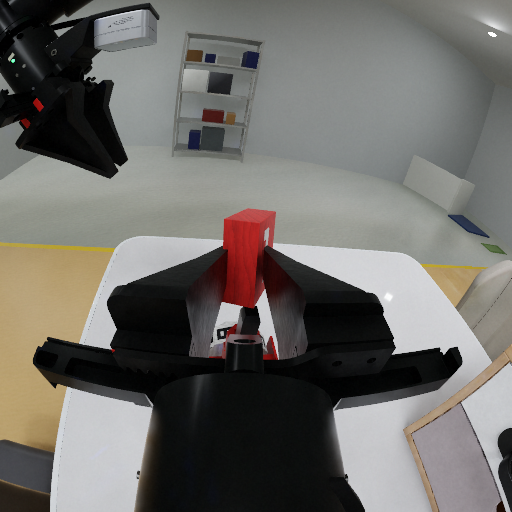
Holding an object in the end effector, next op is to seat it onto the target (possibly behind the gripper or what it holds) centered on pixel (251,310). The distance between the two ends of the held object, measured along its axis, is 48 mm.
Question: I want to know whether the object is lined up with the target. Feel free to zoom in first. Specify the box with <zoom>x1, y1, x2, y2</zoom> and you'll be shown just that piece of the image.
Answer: <zoom>200, 230, 320, 350</zoom>
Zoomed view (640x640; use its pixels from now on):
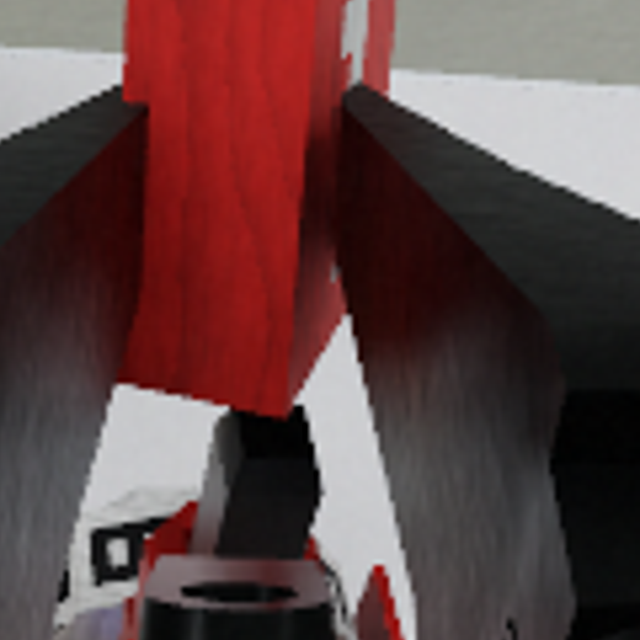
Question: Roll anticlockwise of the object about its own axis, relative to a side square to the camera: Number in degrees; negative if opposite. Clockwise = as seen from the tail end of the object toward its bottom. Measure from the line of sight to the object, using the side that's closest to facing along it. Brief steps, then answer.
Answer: Across its bottom, its midline runs from x=179, y=308 to x=333, y=338
Square to the camera, that would run from x=174, y=318 to x=335, y=328
So it's rolled about 16° clockwise
So: -16
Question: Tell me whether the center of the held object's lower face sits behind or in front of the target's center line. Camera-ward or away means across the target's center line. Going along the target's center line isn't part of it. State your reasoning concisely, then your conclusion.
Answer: Bottom at x=255, y=323, target at x=276, y=429
Gap along the axis ≈ 11.9 mm
Pushed straight on, it lands at x=240, y=391
Its miss has a component of 28.6 px away from the viewer
Scale that way ≈ 5.95 px/mm
Offset = 28.6 / 5.95 = 4.8 mm
So: Behind
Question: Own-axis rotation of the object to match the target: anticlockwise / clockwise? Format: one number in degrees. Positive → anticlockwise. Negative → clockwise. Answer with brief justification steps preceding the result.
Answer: Across its bottom, its midline runs from x=179, y=308 to x=333, y=338
Matched to the target, that would run from x=174, y=322 to x=334, y=323
So it's rolled about 23° clockwise
So: 23
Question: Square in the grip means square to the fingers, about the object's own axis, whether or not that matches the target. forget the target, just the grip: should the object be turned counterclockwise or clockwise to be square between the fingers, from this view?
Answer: counterclockwise
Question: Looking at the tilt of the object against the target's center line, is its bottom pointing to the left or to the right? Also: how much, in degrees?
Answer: Right, 8°
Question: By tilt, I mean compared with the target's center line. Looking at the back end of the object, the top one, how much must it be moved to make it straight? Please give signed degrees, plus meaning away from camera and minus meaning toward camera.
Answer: -16°
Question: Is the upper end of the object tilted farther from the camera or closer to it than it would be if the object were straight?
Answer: farther
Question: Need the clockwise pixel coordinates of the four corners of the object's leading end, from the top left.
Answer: x=231, y=246, x=371, y=271, x=285, y=420, x=114, y=384
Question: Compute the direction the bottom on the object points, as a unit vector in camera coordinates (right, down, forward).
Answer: [-0.07, 0.94, 0.33]
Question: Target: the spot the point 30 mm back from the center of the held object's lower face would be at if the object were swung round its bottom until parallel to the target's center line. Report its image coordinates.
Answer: x=299, y=118
